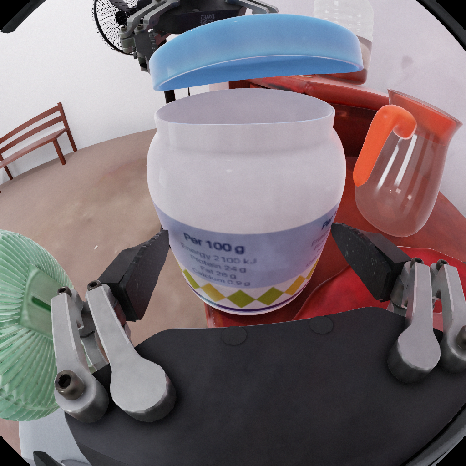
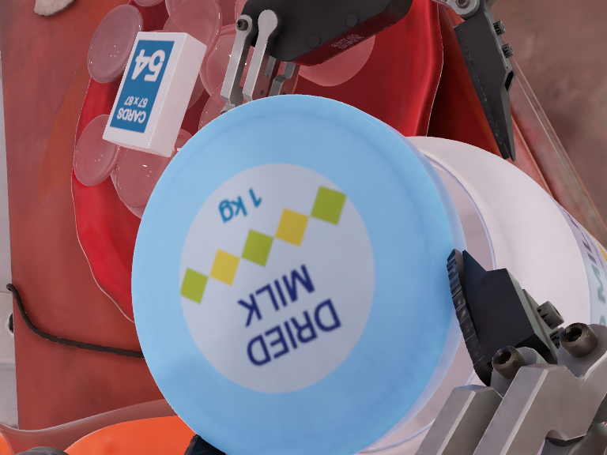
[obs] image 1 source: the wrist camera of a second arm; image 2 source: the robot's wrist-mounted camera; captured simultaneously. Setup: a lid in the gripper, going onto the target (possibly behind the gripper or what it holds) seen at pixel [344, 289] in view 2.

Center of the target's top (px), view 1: (244, 99)
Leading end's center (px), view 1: (257, 71)
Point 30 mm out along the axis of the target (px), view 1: (241, 53)
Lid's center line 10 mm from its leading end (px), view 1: (254, 56)
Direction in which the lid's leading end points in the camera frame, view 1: [0.16, 0.79, 0.59]
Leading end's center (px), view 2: (293, 277)
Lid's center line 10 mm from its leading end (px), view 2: (277, 276)
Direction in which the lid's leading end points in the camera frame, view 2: [0.48, 0.09, 0.87]
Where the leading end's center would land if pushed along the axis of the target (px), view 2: (323, 285)
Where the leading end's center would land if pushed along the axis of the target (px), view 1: (258, 100)

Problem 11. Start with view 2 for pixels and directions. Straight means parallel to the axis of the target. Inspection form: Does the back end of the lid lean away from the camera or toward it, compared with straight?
The back end leans 9° toward the camera.

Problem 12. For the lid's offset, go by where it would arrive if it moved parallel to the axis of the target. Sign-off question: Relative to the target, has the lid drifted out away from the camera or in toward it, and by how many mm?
Out away from the camera, 9.0 mm

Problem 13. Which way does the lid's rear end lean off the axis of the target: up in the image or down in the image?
Down

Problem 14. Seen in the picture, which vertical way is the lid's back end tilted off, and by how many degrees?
Down, 6°
